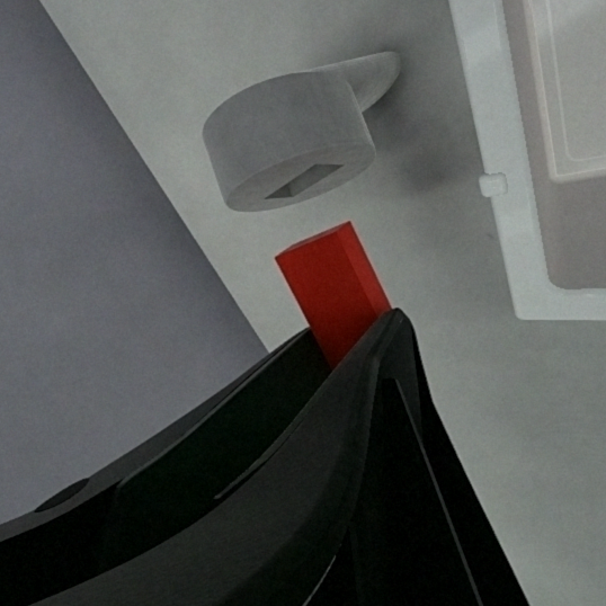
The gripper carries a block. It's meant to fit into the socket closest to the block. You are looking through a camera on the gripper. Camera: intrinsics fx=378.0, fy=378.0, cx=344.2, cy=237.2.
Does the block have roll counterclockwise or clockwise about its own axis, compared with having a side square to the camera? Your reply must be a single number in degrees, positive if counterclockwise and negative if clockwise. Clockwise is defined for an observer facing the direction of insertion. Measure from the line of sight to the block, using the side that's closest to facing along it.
31.2

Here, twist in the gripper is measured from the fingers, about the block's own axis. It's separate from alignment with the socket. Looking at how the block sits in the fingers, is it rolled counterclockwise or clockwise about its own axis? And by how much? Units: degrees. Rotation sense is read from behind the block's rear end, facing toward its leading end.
clockwise, 1.0°

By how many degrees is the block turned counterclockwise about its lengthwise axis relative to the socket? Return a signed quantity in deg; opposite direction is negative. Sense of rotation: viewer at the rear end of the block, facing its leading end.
-10.5

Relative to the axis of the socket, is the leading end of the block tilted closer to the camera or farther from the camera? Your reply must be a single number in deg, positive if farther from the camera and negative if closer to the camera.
-13.8

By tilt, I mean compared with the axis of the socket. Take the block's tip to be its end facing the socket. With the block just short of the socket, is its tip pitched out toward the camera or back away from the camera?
Out toward the camera

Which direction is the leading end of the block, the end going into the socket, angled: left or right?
left
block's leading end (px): [311, 238]
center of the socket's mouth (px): [303, 182]
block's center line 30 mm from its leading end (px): [351, 317]
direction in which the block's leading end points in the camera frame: [-0.43, -0.89, -0.14]
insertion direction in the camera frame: [-0.35, -0.93, 0.11]

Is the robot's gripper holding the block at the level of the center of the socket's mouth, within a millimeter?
no
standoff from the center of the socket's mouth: 18.6 mm
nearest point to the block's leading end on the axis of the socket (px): [322, 234]
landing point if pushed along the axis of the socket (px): [292, 186]
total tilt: 15.2°
